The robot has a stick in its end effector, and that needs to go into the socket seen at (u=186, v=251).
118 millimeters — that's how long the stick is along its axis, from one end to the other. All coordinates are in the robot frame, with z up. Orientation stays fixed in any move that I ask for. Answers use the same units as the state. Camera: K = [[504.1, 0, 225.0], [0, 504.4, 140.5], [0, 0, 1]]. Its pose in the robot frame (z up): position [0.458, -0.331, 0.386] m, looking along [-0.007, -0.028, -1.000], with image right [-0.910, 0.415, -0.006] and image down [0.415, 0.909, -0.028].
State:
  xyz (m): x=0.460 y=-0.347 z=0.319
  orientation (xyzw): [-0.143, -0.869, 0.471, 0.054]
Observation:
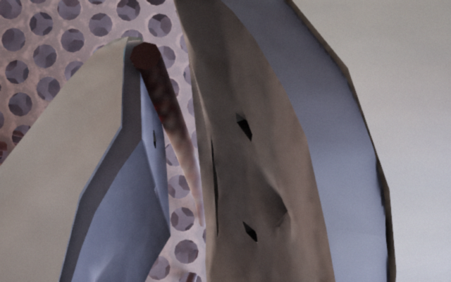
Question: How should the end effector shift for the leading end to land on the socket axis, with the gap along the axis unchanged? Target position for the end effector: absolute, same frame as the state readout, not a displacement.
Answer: x=0.470 y=-0.340 z=0.319
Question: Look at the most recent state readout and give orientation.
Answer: [-0.143, -0.869, 0.471, 0.054]
